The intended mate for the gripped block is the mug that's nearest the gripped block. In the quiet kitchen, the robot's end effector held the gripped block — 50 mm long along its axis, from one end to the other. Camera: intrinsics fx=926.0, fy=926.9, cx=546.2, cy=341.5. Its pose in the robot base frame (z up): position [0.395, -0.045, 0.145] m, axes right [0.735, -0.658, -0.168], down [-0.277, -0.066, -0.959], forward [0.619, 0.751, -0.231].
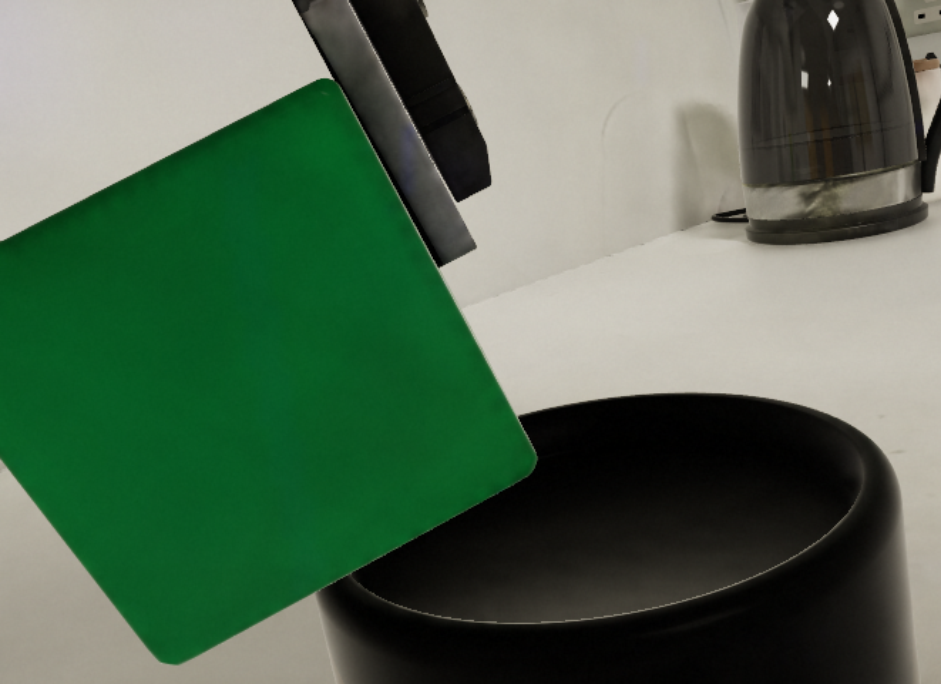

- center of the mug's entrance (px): (594, 481)
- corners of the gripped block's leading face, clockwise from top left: (221, 499), (487, 357), (546, 472), (163, 680)
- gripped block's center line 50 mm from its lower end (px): (155, 167)
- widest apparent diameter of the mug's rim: 526 px
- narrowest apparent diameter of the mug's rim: 210 px
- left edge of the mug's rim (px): (339, 536)
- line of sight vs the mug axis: 68°
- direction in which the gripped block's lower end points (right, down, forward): [0.43, 0.84, 0.32]
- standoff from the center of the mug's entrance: 9 mm
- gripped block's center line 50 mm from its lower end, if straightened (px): (272, 129)
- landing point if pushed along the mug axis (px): (369, 545)
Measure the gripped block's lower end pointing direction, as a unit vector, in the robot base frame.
[0.28, -0.10, -0.95]
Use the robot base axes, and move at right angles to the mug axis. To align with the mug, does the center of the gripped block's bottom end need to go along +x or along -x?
+x
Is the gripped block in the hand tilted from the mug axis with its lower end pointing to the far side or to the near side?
far side
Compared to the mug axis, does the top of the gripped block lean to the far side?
no
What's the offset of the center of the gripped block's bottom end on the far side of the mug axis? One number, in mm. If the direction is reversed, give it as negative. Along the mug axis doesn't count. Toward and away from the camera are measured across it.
-6
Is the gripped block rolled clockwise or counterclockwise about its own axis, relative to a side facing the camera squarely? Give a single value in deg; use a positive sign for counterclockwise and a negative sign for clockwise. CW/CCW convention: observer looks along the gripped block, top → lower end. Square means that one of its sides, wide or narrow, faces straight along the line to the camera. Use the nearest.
-12
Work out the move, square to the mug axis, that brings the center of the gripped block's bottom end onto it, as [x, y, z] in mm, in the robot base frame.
[31.7, -14.3, 0.0]
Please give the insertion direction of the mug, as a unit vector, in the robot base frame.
[0.00, 0.00, -1.00]
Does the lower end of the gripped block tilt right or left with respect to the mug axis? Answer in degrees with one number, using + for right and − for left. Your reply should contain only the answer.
+17
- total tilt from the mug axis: 17°
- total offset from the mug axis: 35 mm
